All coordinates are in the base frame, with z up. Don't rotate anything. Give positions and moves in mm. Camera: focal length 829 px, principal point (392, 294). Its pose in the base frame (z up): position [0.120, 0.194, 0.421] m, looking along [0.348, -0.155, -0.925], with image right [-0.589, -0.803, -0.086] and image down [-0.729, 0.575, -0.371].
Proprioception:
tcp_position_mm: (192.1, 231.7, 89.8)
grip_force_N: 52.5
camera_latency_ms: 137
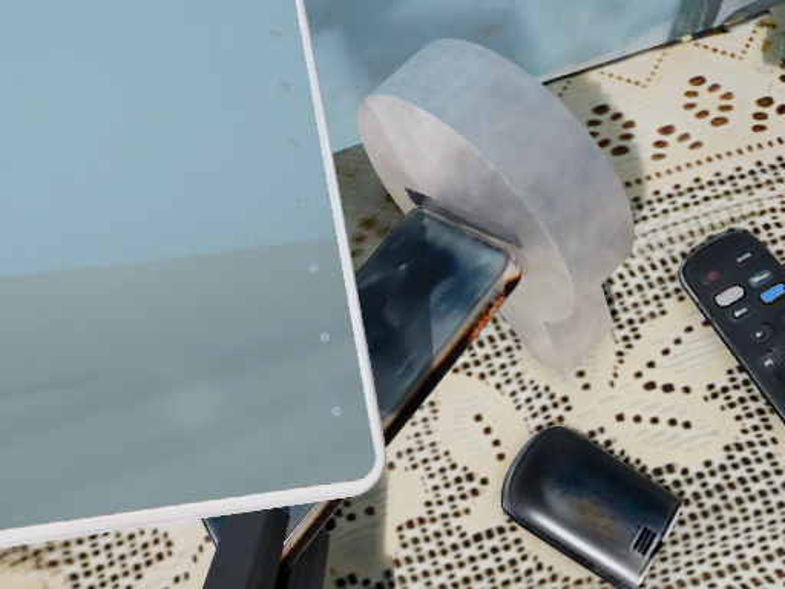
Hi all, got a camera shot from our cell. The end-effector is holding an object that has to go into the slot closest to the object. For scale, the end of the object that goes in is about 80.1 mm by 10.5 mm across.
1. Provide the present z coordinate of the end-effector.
89.8 mm
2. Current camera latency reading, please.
137 ms
